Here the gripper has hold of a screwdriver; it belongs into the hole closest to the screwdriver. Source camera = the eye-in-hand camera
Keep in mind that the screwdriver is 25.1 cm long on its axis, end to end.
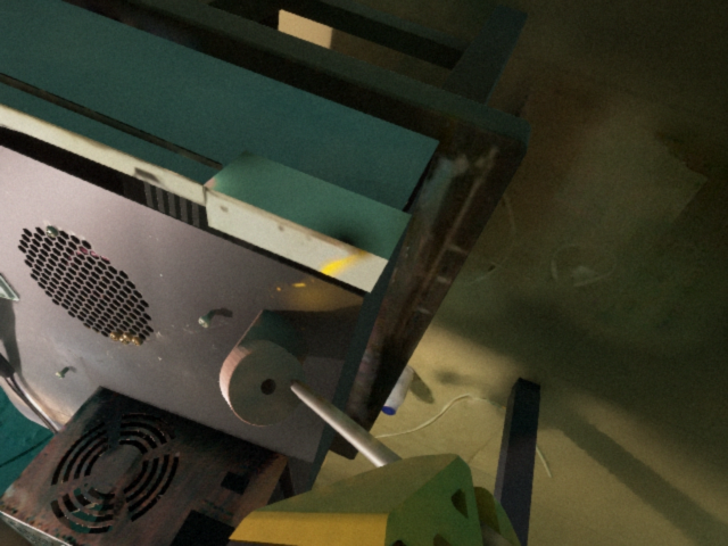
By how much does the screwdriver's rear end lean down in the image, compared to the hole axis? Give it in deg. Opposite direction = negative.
1.2
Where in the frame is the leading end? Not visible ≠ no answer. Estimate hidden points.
(291, 381)
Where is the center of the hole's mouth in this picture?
(268, 386)
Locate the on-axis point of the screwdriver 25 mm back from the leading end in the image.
(314, 400)
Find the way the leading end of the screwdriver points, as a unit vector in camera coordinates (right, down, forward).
[-0.44, -0.05, 0.89]
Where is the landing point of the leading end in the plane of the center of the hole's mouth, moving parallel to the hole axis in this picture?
(289, 380)
